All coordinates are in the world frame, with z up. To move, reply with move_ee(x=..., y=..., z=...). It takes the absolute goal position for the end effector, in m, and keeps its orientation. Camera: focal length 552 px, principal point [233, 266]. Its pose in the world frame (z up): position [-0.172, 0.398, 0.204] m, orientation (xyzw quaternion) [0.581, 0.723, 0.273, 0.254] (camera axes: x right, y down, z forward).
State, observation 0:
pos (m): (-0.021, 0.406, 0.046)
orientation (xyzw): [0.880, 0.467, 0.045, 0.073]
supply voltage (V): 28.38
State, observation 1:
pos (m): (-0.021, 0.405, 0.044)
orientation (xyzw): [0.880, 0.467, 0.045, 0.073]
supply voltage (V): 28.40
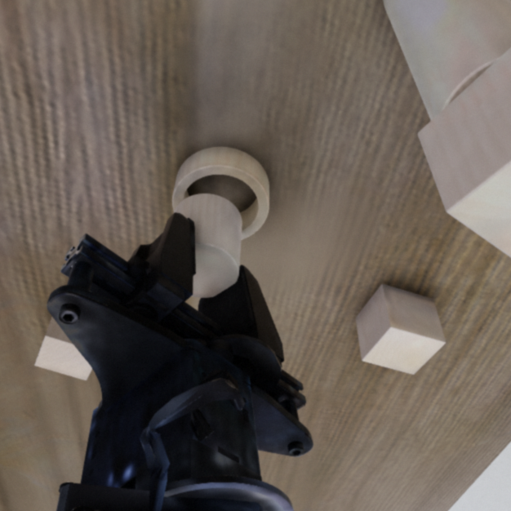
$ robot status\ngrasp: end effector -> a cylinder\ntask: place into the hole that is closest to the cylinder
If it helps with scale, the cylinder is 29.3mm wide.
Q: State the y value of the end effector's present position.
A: 0.405
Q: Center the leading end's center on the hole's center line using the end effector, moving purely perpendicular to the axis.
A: move_ee(x=-0.023, y=0.410, z=0.044)
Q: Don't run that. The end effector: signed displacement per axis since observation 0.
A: (0.000, -0.001, -0.002)
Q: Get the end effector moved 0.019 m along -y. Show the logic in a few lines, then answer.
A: Now at (-0.021, 0.405, 0.044)
Move by (0.000, -0.019, 0.000)
x: -0.021 + 0.000 = -0.021
y: 0.405 - 0.019 = 0.386
z: 0.044 + 0.000 = 0.044
So: move_ee(x=-0.021, y=0.386, z=0.044)
